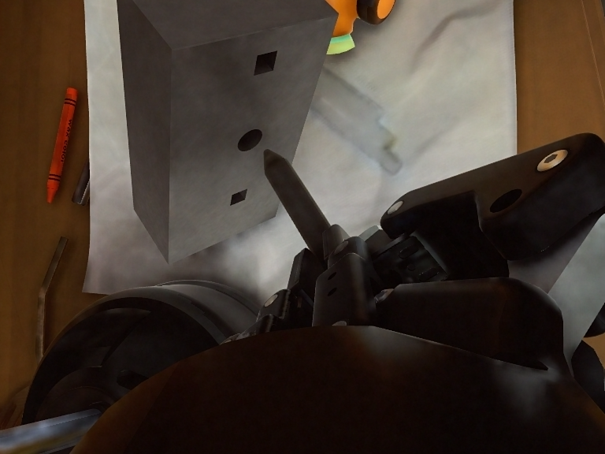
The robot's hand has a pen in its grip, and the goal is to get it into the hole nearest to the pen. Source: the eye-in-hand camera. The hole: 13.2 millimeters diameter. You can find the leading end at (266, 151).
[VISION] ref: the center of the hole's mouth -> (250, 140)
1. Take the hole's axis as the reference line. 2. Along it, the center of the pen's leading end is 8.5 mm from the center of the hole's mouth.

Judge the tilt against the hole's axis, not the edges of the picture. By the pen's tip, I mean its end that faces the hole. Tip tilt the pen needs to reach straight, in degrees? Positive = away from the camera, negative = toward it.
-13°
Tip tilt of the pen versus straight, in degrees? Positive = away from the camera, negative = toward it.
+13°
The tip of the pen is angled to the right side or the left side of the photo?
It is angled to the right side.
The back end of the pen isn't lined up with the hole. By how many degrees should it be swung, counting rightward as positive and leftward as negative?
+5°
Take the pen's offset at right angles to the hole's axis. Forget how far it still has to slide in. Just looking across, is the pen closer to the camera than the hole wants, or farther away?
farther away
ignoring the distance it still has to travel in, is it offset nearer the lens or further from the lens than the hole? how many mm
further from the lens, 2.0 mm
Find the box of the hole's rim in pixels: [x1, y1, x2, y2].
[237, 129, 262, 151]
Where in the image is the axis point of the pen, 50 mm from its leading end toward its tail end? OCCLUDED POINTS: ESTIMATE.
(315, 229)
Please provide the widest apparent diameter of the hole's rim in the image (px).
29 px
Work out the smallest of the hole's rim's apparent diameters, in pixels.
16 px
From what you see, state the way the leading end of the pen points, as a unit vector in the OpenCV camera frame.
[-0.43, -0.71, 0.56]
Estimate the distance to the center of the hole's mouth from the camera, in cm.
22.6 cm
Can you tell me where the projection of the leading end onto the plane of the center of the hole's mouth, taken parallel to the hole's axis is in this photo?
(256, 138)
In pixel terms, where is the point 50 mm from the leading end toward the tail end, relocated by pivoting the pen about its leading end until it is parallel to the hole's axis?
(332, 232)
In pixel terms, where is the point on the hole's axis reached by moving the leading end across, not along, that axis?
(260, 153)
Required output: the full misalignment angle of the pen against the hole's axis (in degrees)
14°
